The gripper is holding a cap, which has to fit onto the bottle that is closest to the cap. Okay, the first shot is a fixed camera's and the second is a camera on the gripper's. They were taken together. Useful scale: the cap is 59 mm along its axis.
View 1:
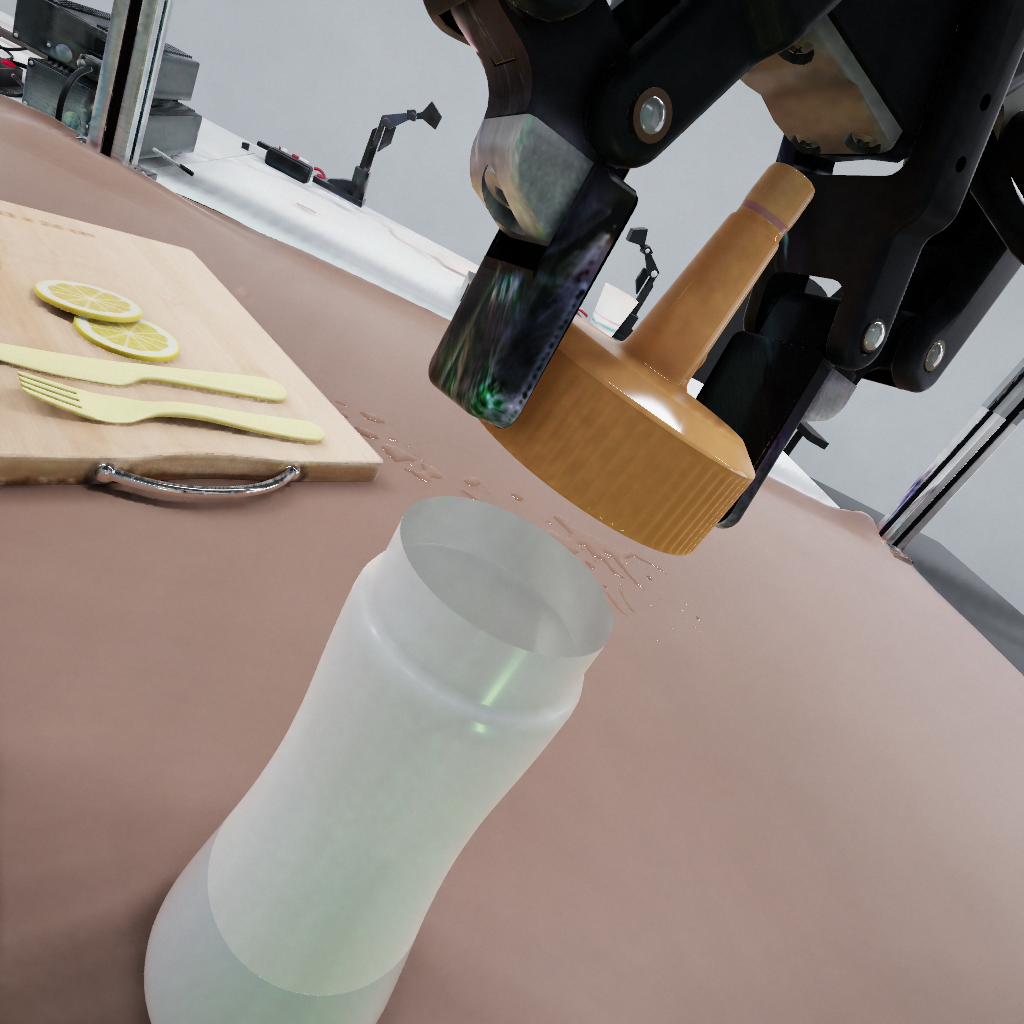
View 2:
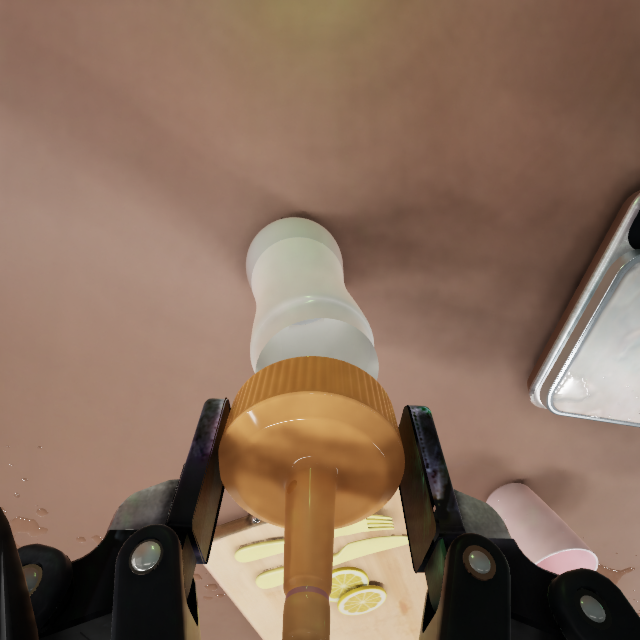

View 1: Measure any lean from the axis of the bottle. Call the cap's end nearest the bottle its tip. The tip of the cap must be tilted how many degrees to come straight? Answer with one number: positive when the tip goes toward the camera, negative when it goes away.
-5°

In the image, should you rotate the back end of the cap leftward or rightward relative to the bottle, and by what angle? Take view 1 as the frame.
Leftward, 5°

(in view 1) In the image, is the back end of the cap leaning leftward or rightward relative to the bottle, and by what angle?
Rightward, 5°

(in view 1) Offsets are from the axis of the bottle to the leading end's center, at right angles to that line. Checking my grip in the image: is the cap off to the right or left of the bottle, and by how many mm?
Right, 0.8 mm

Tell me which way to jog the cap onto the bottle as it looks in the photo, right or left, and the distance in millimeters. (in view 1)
Left, 0.8 millimeters

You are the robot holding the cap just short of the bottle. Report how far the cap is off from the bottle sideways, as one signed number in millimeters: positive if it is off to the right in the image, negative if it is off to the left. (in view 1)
+0.8 mm

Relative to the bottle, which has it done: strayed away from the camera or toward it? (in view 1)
away
